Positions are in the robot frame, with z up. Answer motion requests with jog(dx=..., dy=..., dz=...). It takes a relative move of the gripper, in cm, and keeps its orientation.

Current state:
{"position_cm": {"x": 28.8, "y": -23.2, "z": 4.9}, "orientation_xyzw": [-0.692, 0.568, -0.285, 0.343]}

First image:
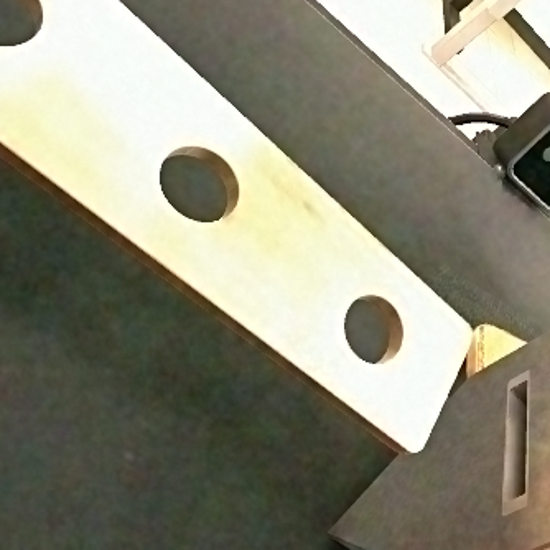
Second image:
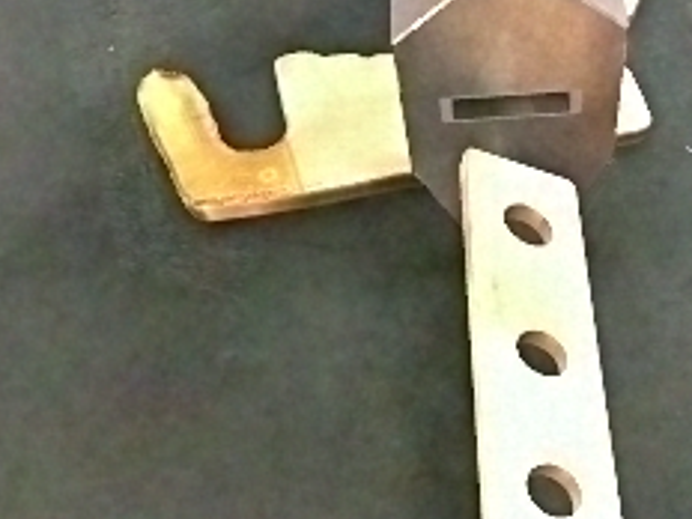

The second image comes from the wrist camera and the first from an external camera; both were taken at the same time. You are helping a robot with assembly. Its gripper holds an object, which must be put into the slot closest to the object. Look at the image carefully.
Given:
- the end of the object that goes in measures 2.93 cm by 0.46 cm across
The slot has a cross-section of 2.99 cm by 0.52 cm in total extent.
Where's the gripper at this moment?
{"x": 28.8, "y": -23.2, "z": 4.9}
